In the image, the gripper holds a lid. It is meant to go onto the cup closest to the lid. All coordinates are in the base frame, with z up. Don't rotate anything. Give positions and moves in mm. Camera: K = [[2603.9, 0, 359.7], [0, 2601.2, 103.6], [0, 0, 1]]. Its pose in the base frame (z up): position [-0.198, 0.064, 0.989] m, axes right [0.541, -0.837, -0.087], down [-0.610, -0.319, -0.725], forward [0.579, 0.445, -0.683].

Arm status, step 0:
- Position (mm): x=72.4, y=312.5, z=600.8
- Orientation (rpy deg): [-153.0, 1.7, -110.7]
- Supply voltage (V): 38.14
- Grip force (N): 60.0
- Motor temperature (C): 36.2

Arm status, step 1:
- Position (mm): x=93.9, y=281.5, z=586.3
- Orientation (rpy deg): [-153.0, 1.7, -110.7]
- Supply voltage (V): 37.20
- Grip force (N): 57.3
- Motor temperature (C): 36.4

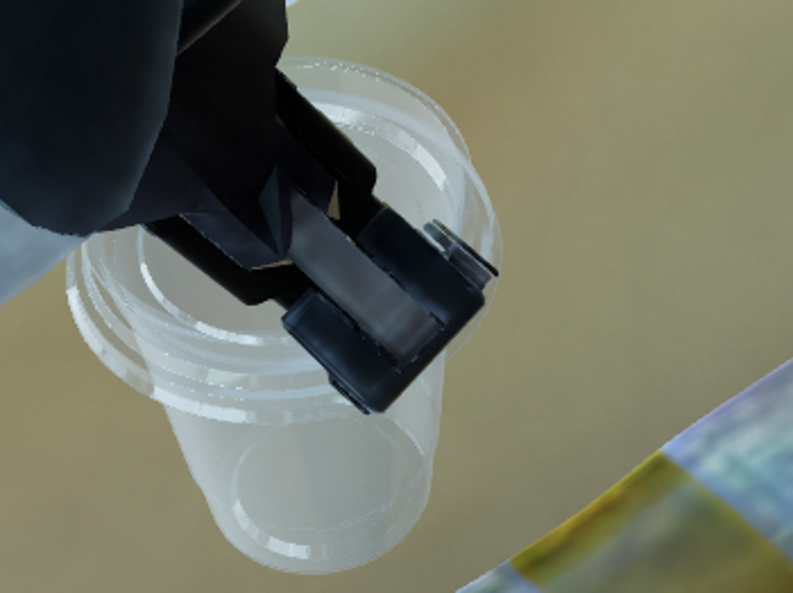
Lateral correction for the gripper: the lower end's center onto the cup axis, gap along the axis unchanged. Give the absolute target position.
x=113.5, y=298.0, z=586.3
